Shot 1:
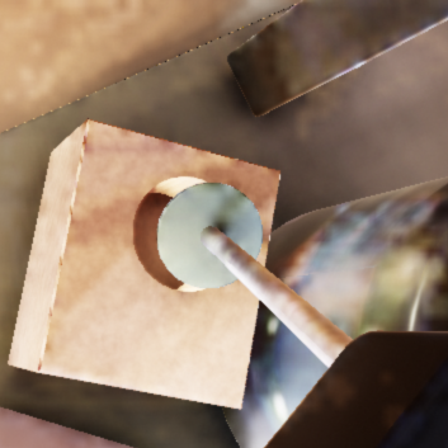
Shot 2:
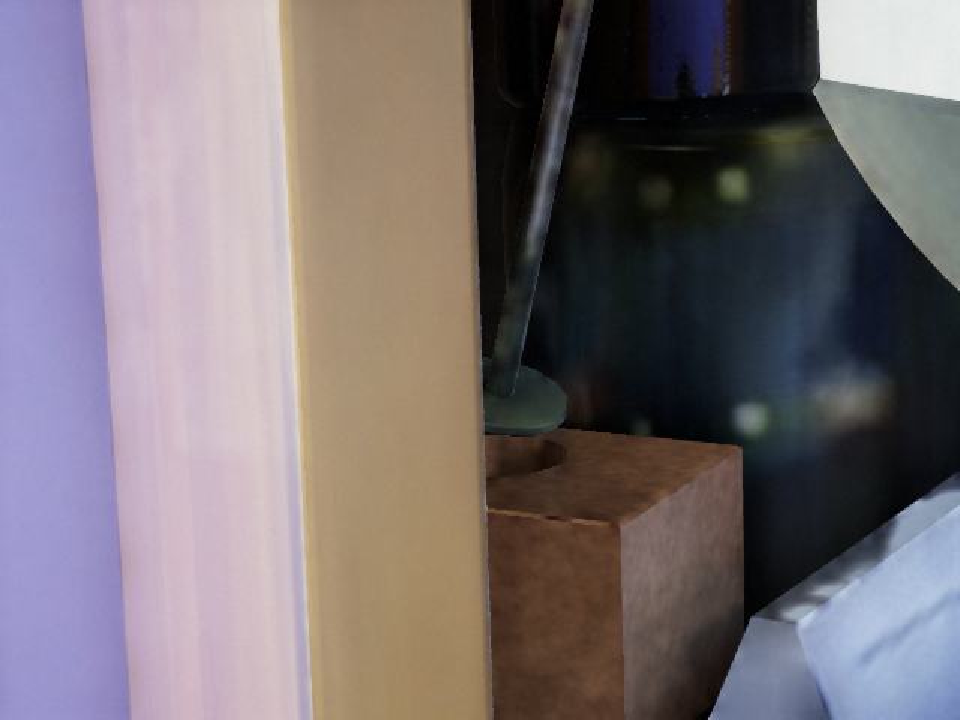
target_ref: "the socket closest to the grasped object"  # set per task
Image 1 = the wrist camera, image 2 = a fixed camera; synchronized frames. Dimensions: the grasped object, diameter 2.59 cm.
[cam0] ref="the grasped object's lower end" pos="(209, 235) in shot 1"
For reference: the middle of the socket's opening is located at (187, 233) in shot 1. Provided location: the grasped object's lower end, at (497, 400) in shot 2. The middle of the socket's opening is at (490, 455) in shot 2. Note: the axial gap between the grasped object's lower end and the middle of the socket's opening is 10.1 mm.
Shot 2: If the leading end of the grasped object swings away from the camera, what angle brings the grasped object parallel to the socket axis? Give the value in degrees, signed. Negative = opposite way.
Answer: -15

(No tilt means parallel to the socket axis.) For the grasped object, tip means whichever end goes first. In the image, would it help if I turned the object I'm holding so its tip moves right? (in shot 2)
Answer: Yes

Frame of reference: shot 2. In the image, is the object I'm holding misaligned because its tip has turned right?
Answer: No

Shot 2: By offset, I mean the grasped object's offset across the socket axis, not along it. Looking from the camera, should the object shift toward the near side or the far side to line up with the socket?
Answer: Near side

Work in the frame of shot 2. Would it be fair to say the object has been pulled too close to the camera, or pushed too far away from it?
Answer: pushed
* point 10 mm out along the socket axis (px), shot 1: (202, 229)
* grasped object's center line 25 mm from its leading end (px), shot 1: (231, 255)
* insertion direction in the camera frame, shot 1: [-0.31, 0.08, 0.95]
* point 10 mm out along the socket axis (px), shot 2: (488, 403)
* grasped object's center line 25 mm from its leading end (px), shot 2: (522, 281)
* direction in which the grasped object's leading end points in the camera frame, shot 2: [-0.17, 0.87, 0.47]
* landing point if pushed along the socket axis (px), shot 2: (499, 453)
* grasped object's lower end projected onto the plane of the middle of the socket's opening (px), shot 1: (194, 239)

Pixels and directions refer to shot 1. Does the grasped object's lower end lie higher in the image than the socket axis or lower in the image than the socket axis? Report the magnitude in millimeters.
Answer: 2 mm lower

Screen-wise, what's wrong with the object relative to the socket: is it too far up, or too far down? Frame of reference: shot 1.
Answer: It's too far down on the screen.

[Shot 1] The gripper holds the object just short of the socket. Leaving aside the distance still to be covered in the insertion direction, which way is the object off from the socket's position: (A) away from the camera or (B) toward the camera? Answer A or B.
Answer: A

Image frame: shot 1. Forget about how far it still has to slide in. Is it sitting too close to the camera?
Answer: No
